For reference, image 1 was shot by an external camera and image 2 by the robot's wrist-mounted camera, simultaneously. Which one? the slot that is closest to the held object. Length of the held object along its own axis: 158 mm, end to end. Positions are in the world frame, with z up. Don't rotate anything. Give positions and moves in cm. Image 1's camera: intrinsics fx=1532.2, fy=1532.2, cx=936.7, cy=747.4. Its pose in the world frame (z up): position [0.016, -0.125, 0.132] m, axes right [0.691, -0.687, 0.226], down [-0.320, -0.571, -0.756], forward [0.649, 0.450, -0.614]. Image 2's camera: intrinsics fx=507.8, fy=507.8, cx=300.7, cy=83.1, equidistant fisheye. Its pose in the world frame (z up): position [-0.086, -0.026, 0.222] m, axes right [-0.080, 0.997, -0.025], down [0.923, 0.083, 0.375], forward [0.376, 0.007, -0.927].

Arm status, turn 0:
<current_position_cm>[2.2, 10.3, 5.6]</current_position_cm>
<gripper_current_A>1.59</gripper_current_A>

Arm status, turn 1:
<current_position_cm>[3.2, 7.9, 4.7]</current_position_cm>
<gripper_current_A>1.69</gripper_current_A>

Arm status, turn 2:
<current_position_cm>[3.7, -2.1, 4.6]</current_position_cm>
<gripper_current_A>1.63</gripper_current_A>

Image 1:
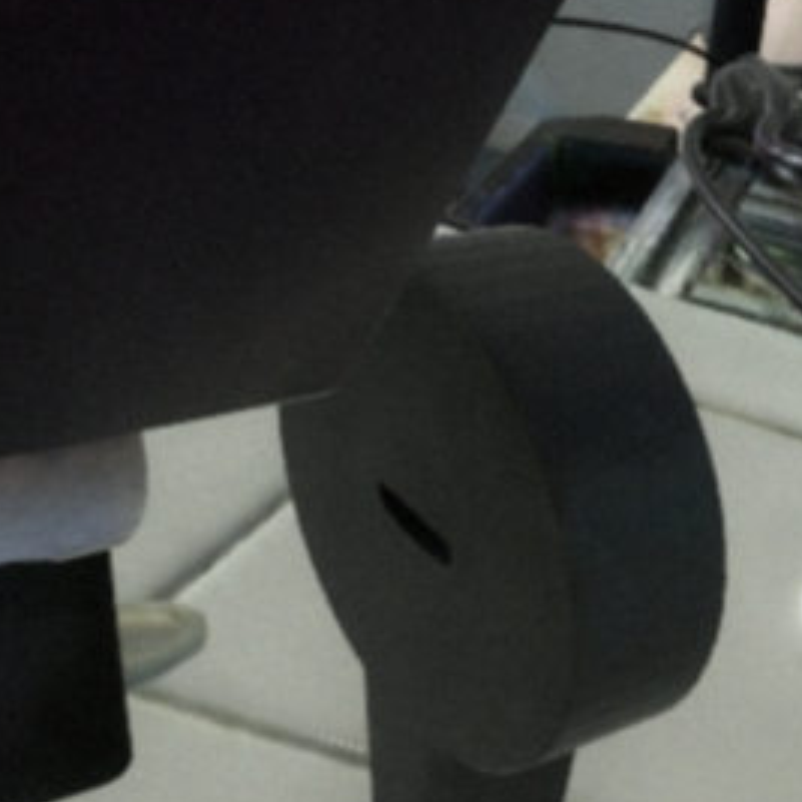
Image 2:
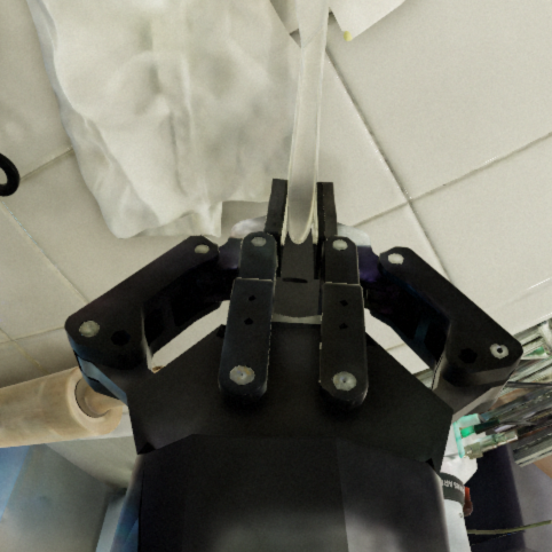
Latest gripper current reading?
1.63 A
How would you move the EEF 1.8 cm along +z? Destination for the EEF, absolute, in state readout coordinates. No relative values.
[3.7, -2.1, 6.4]
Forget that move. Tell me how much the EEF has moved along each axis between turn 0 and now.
[1.5, -12.4, -1.0]
